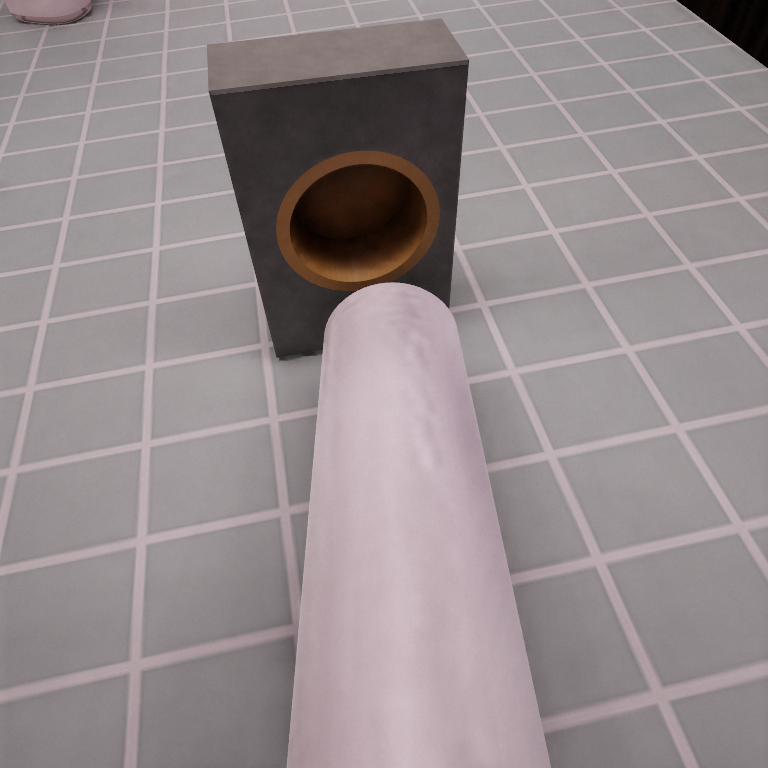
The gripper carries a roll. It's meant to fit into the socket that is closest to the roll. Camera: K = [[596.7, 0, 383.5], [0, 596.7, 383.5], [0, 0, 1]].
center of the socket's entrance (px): (359, 228)
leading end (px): (390, 338)
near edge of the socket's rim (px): (342, 167)
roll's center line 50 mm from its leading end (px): (397, 441)
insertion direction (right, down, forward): [-0.20, -0.76, 0.62]
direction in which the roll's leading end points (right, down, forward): [-0.03, -0.64, 0.77]
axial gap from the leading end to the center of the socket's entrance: 26.1 mm
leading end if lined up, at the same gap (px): (374, 279)
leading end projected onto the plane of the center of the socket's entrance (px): (376, 288)
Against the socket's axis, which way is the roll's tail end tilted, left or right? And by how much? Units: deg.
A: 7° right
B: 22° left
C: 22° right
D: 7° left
D
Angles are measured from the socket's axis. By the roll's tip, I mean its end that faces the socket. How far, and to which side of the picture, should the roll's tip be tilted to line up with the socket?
7° to the left
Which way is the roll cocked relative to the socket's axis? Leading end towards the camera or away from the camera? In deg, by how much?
away, 13°
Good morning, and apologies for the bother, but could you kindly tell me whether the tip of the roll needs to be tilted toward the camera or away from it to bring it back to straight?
Toward
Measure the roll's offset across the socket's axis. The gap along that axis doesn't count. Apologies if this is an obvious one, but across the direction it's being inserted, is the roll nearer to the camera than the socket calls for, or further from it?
further
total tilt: 15°
